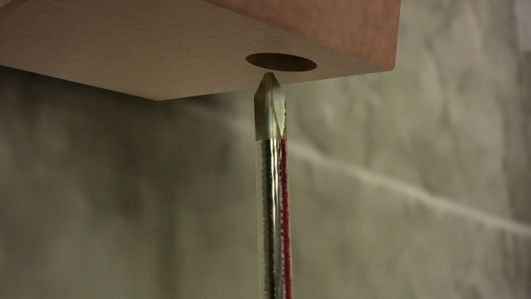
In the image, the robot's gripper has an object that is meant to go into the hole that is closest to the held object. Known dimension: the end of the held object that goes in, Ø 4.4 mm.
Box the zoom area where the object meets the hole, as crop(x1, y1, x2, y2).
crop(150, 10, 420, 280)
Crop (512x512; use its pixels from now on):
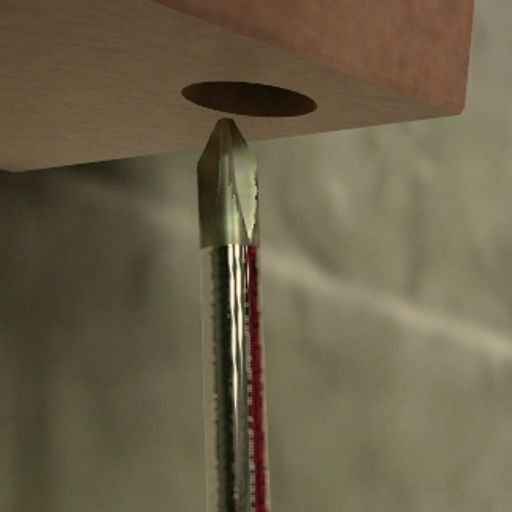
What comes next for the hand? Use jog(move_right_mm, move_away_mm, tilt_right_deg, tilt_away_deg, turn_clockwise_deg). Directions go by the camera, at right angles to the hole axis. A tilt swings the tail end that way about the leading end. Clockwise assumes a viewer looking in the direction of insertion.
jog(1.5, -2.0, -8, 3, 0)
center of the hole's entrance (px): (249, 100)
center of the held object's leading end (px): (225, 119)
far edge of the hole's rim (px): (246, 115)
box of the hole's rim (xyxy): [181, 81, 317, 117]
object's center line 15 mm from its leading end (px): (232, 322)
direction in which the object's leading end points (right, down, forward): [-0.03, -0.99, 0.16]
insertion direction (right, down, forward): [0.11, -0.99, 0.10]
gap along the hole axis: 1.1 mm
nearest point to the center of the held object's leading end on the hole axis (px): (247, 115)
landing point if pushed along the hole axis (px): (227, 104)
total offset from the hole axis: 2.6 mm
